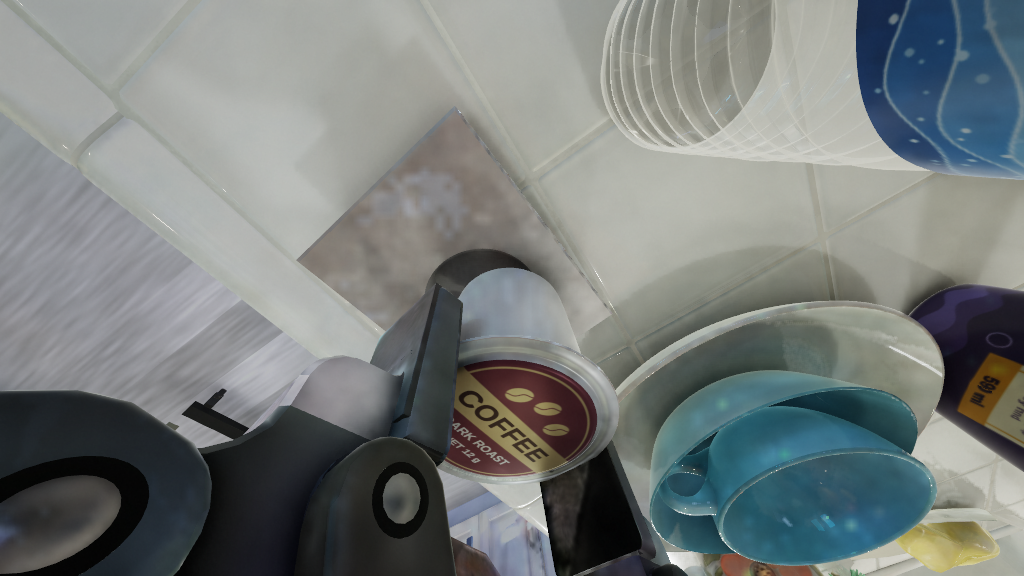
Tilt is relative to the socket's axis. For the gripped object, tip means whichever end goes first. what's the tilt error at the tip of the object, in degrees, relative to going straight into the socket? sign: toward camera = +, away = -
+3.2°
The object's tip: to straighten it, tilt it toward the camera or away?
Away, by 3.2°.
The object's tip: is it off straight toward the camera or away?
Toward, by 3.2°.
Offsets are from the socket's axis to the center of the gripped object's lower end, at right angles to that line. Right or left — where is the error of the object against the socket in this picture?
Right
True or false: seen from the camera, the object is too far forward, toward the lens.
False
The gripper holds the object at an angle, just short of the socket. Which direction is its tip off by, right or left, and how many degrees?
Right, 5.1 degrees
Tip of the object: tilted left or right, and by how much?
Right by 5.1°
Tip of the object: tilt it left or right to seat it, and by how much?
Left by 5.1°
